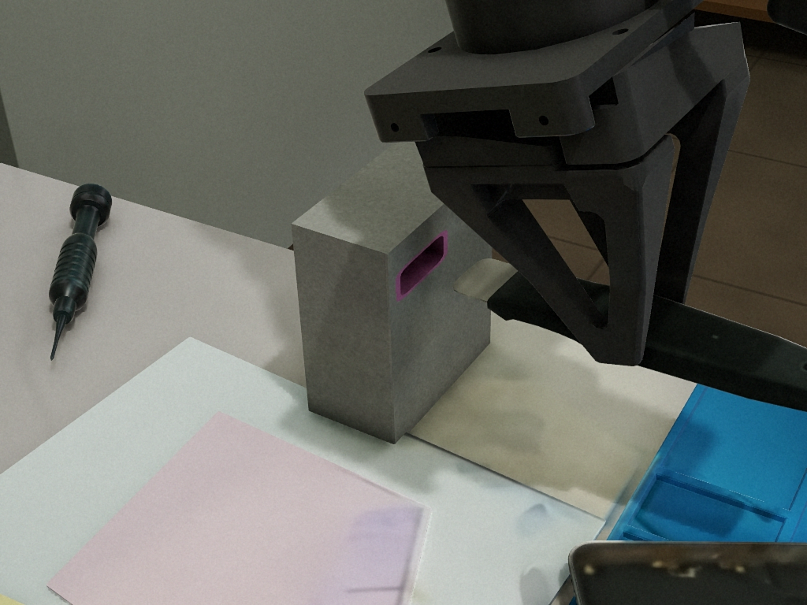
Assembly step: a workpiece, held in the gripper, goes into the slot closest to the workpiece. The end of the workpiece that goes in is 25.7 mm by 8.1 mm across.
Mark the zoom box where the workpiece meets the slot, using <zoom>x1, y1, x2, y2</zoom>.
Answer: <zoom>250, 80, 660, 490</zoom>
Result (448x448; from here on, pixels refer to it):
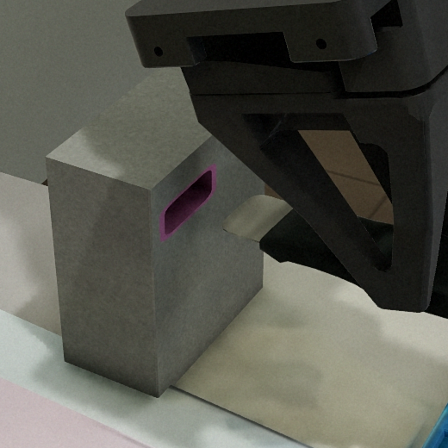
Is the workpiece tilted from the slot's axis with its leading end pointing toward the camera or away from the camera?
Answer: Away
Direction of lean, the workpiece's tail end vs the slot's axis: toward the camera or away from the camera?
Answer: Toward
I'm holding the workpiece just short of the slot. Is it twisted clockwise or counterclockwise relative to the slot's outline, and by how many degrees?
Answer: Counterclockwise, 2 degrees.
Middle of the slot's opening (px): (188, 202)
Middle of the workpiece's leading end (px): (235, 209)
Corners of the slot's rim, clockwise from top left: (164, 210), (211, 166), (211, 194), (165, 238)
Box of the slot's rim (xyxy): [164, 166, 211, 238]
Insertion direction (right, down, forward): [-0.85, -0.29, 0.44]
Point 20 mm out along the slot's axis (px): (246, 220)
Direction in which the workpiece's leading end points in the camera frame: [-0.80, -0.28, 0.53]
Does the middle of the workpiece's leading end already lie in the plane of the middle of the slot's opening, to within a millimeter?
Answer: No
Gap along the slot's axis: 1.53 cm
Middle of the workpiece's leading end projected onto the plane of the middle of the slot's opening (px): (191, 195)
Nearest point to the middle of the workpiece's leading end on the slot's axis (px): (232, 216)
